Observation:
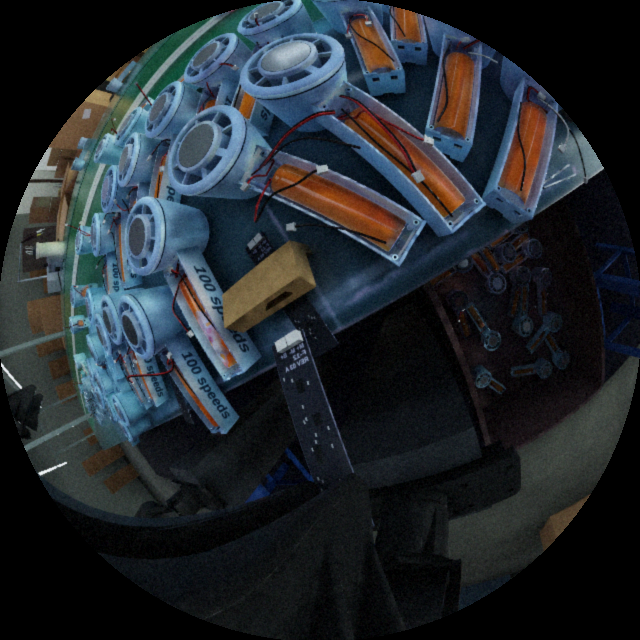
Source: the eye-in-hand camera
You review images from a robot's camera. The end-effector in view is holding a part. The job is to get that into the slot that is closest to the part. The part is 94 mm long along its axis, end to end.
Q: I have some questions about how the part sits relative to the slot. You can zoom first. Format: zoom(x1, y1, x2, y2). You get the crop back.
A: zoom(170, 220, 450, 500)
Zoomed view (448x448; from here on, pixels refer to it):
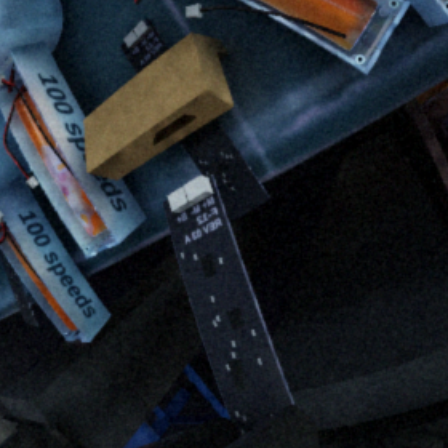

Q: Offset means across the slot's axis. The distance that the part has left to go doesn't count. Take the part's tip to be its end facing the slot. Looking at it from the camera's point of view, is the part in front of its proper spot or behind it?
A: front

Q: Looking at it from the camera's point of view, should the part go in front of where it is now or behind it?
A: behind

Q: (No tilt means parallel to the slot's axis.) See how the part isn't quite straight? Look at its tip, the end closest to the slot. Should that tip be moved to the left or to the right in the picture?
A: Right

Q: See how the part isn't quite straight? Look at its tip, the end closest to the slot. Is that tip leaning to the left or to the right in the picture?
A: Left

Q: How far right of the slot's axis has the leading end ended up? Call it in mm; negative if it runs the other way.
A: 0.0

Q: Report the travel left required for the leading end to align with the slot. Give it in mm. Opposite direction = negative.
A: 0.0
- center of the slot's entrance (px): (170, 129)
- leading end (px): (182, 187)
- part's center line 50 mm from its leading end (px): (236, 358)
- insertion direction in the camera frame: [-0.26, -0.87, 0.42]
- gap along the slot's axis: 23.9 mm
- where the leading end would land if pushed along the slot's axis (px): (168, 120)
